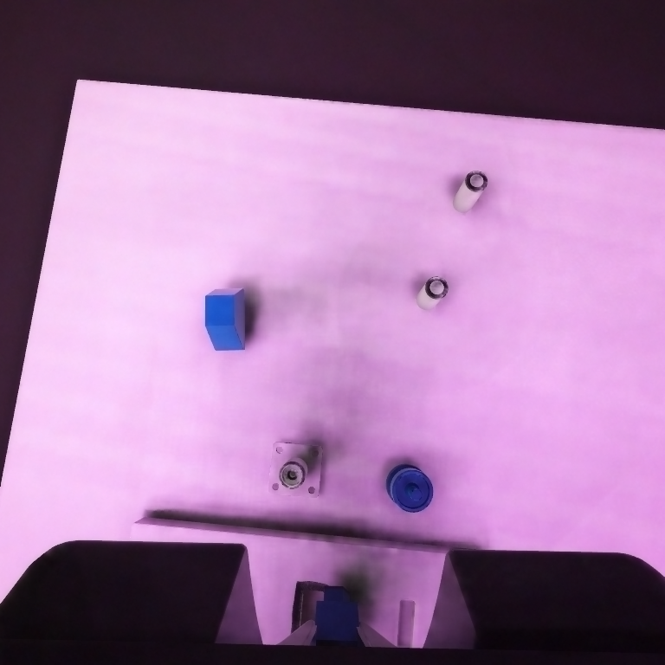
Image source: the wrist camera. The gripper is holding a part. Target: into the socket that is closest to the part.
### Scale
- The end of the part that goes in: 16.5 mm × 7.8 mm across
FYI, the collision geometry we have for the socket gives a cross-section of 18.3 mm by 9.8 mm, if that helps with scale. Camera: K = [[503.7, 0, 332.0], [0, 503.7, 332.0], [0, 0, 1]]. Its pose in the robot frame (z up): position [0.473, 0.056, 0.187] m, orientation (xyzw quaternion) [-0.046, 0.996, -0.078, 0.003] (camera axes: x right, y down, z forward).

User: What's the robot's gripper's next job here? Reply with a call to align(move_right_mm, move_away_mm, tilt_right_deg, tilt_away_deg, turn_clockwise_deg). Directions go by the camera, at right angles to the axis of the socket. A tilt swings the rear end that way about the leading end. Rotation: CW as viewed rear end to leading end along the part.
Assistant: align(-6.5, 4.6, 0, -15, 4)
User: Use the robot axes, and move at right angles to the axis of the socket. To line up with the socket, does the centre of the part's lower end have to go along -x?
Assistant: no
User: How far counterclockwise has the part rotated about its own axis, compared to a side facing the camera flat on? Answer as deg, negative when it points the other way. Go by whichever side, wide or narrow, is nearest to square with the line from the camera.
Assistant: -1
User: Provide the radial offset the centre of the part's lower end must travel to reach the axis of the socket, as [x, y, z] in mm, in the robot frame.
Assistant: [6.2, 5.0, 0.0]
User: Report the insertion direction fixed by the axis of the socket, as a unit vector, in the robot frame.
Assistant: [0.00, 0.00, -1.00]
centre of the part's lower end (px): (336, 611)
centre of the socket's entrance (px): (315, 621)
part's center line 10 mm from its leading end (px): (336, 633)
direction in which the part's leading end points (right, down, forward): [0.01, -0.10, 0.99]
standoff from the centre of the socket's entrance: 3.9 mm
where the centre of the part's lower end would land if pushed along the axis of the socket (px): (336, 606)
